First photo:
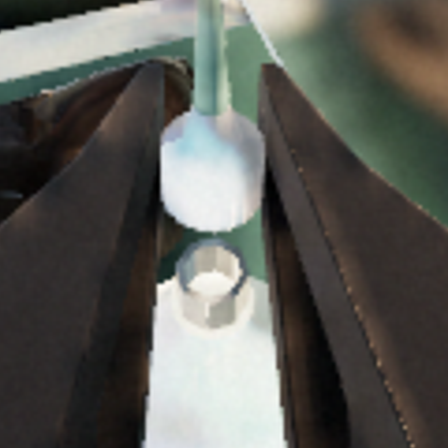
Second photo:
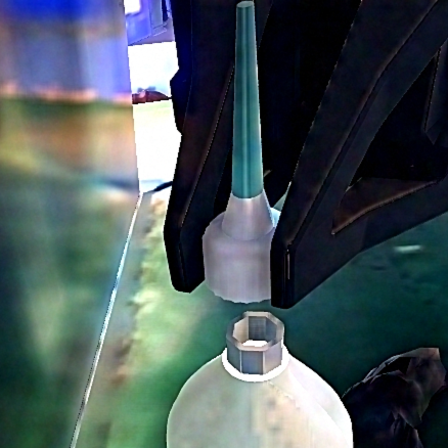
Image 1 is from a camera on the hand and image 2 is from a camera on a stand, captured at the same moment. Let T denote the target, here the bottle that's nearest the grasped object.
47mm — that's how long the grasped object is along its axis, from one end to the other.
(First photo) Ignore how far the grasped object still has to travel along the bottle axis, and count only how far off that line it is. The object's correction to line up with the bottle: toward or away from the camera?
Toward
